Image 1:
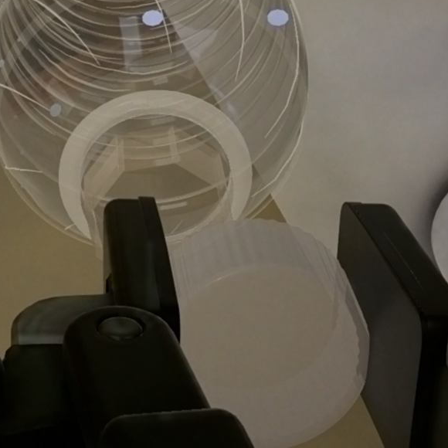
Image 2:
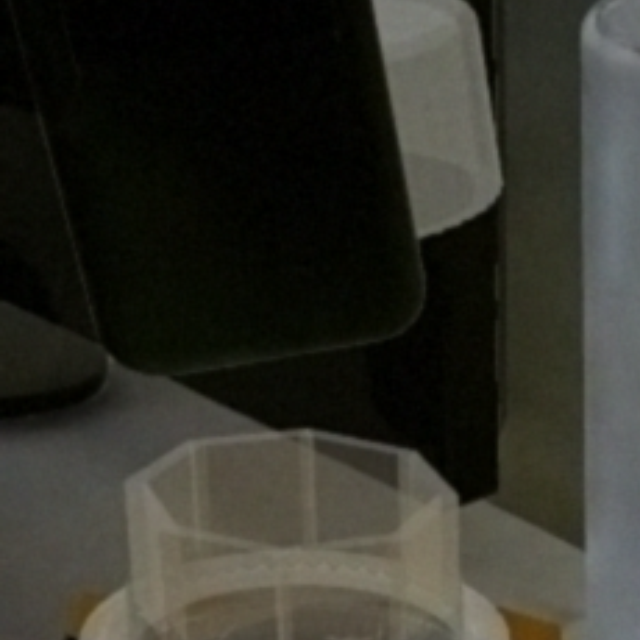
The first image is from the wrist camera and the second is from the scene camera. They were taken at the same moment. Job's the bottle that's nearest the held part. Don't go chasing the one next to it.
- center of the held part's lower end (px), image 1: [248, 310]
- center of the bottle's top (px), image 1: [159, 220]
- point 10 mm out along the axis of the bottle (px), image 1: [163, 257]
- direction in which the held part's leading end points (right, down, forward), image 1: [0.00, -0.31, 0.95]
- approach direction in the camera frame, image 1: [0.01, -0.43, 0.90]
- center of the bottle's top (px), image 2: [294, 488]
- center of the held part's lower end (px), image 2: [307, 197]
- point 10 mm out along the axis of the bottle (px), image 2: [288, 363]
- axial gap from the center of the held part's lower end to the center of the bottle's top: 19 mm
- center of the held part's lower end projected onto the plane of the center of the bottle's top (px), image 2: [315, 429]
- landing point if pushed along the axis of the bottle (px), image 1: [233, 236]

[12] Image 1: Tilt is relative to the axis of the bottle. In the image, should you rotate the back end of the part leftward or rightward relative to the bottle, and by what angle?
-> Leftward, 2°

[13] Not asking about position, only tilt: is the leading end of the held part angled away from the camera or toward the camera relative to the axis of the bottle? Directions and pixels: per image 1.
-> away

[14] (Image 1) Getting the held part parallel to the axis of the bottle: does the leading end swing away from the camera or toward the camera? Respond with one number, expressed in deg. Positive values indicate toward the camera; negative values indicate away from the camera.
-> 7

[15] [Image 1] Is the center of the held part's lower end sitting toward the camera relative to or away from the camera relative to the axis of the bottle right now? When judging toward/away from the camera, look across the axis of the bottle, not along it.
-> away

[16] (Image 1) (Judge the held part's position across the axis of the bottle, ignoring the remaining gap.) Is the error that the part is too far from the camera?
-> Yes
